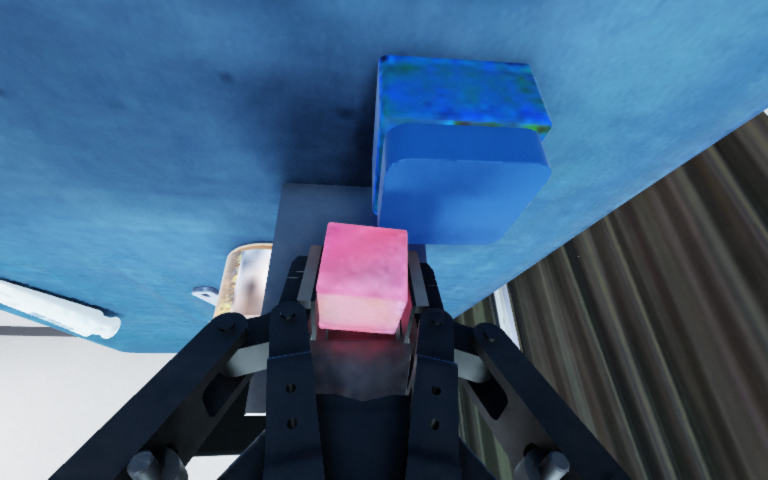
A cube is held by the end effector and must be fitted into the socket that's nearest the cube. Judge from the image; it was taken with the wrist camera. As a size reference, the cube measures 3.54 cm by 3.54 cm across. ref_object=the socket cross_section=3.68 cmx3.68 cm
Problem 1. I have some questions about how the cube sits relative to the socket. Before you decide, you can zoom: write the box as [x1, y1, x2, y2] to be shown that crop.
[280, 210, 430, 360]
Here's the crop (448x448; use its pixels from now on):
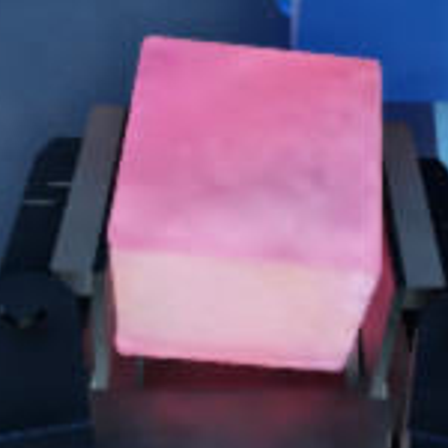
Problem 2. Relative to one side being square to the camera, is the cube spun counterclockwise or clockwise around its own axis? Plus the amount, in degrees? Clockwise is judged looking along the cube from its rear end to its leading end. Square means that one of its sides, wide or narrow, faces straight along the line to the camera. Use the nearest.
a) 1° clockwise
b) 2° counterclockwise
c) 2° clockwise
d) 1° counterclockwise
b
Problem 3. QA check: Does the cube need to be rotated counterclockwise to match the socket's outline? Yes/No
Yes
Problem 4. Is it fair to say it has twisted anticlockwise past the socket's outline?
No
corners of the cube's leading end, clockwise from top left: [147, 161], [346, 180], [342, 373], [115, 355]
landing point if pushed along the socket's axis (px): [237, 277]
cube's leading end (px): [239, 261]
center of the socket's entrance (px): [250, 279]
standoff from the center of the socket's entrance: 8.5 mm
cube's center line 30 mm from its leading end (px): [252, 165]
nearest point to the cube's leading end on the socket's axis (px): [252, 264]
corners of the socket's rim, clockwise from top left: [149, 179], [350, 183], [359, 388], [135, 388]
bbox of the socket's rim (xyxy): [135, 179, 359, 388]
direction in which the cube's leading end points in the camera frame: [-0.12, 0.59, 0.80]
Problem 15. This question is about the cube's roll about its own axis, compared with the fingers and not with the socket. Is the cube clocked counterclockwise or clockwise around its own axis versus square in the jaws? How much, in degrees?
clockwise, 3°
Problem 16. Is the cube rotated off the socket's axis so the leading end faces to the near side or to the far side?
near side
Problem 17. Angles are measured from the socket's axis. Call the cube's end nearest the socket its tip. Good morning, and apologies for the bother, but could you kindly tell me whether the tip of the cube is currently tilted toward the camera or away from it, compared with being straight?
Toward
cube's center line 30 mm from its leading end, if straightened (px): [246, 192]
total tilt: 8°
